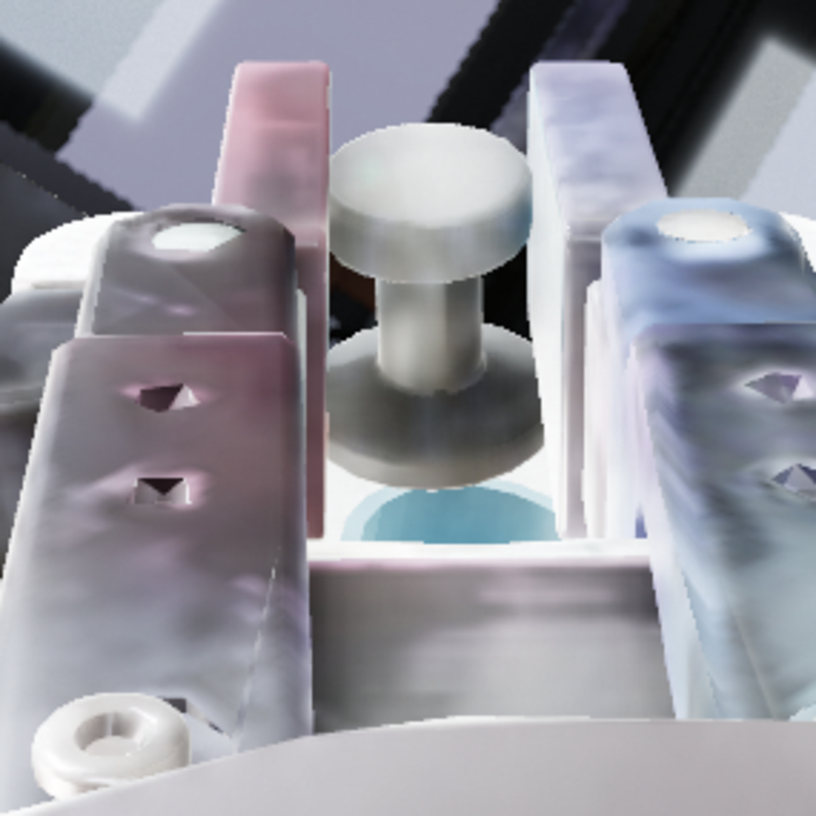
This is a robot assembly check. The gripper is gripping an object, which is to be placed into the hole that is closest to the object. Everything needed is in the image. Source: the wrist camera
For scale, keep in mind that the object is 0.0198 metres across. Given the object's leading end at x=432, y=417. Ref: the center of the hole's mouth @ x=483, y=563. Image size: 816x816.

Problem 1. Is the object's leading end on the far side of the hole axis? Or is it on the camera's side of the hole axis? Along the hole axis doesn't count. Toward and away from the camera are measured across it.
camera's side
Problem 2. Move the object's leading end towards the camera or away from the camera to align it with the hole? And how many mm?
away, 5 mm
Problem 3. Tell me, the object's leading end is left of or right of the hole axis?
left
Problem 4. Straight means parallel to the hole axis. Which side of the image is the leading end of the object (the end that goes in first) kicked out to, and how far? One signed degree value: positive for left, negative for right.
-11°
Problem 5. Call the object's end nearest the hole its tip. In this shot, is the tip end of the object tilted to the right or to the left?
It's tilted to the right.
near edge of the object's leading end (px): x=414, y=496
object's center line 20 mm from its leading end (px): x=425, y=193
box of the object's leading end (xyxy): [304, 346, 560, 496]
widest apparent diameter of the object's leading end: 257 px
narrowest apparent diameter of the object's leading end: 150 px
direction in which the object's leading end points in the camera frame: [0.01, 0.92, 0.39]
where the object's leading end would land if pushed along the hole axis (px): x=398, y=579
